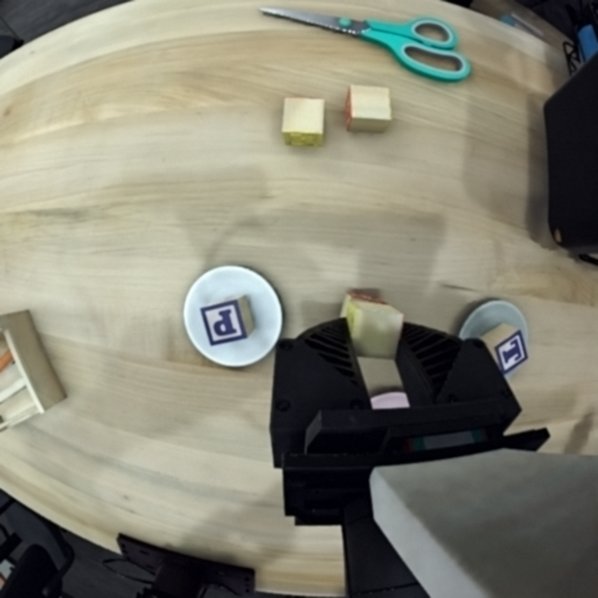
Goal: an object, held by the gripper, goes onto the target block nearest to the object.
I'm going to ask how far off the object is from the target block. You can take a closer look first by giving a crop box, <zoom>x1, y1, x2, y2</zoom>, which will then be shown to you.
<zoom>310, 270, 410, 370</zoom>
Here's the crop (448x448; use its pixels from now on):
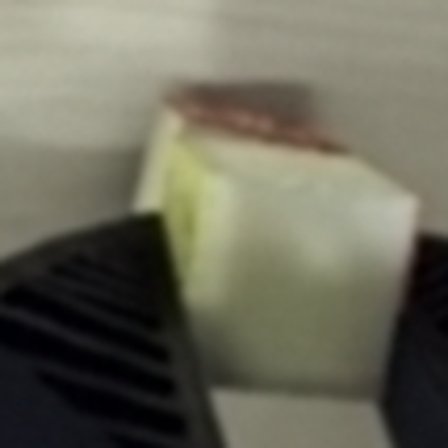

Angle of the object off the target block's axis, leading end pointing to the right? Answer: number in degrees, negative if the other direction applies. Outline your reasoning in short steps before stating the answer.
Leading end at (251, 239)
20 mm back along its center line: (283, 274)
If it were straight, that would be at (276, 269)
The difference has a component of 7.0 px to the right
At about 7.09 px/mm, that's 7.0 / 7.09 = 1.0 mm
Its tail end leans asin(1.0 / 20) = 3° that way, so its leading end points to the left
=> -3

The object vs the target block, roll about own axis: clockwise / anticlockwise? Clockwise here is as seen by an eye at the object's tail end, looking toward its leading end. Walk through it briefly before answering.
Across its leading end, its midline runs from (235, 330) to (267, 145)
Matched to the target block, that would run from (227, 329) to (276, 147)
So it's rolled about 5° anticlockwise
=> Anticlockwise

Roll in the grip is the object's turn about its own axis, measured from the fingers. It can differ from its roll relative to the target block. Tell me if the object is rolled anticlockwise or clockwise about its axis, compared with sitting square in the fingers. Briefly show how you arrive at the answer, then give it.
Across its leading end, its midline runs from (235, 330) to (267, 145)
Square in the fingers, that would run from (244, 331) to (258, 145)
So it's rolled about 6° clockwise
=> Clockwise

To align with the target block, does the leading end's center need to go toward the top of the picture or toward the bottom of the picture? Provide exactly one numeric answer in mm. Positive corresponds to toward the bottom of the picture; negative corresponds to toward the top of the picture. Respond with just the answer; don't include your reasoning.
-0.2

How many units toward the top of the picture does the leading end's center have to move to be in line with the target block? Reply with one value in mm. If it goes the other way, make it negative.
0.2

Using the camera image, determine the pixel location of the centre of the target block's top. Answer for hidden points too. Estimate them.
(246, 226)

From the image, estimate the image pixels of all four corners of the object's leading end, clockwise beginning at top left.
(169, 133), (361, 157), (328, 339), (140, 320)

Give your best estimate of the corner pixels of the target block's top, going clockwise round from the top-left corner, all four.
(180, 112), (357, 153), (308, 336), (134, 299)

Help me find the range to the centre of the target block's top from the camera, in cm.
22.1 cm

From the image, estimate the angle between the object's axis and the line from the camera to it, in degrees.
19 deg

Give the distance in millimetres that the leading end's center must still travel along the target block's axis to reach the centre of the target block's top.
Hard to tell when looking along the axis: roughly 2 to 25 mm. A side view would settle it.

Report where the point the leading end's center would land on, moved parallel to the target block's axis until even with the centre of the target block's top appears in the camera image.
(242, 228)

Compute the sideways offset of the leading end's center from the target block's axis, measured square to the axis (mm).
0.8 mm
